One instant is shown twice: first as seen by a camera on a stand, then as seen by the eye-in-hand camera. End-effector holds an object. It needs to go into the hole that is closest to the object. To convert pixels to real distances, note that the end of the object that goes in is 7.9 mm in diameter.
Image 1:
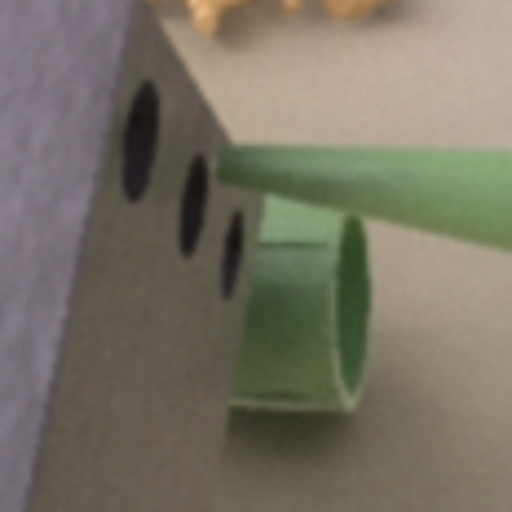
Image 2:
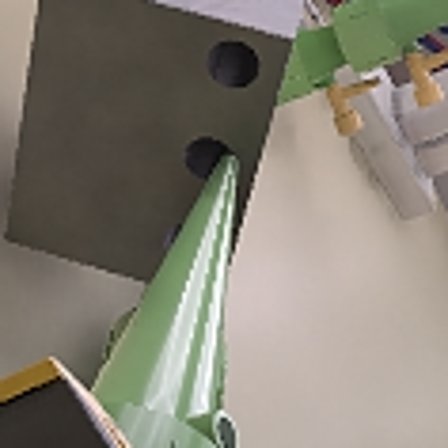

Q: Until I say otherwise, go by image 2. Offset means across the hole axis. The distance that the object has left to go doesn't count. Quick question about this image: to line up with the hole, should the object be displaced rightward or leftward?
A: It should be displaced leftward.

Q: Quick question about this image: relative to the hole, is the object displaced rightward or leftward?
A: It's displaced rightward.

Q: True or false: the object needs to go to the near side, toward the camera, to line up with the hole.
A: False
